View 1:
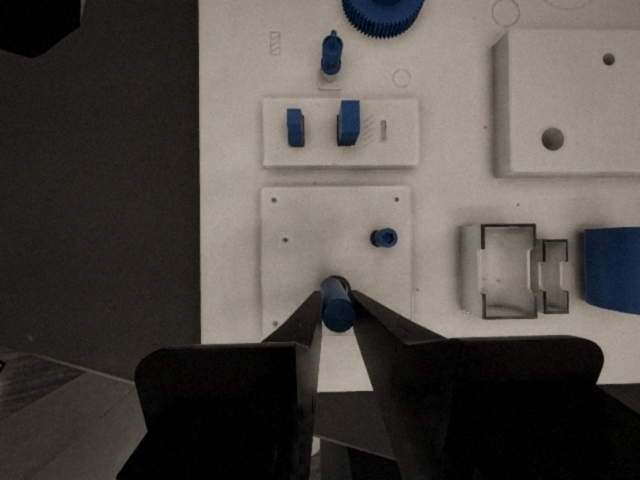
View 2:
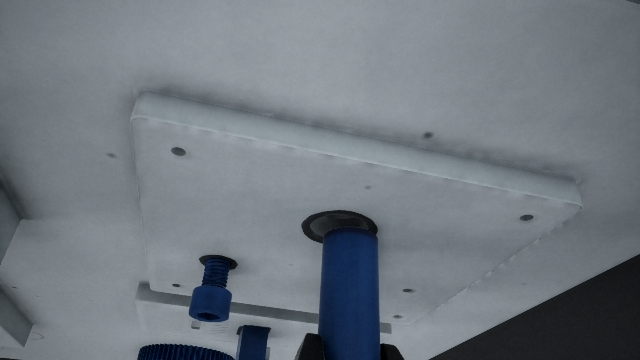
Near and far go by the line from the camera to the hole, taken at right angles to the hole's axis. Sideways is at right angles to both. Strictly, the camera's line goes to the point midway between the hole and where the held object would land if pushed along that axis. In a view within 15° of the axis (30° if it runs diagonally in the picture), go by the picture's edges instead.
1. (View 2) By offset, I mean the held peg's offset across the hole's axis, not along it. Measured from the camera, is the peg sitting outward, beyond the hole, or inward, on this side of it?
Outward
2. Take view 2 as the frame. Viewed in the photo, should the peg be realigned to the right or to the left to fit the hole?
Left
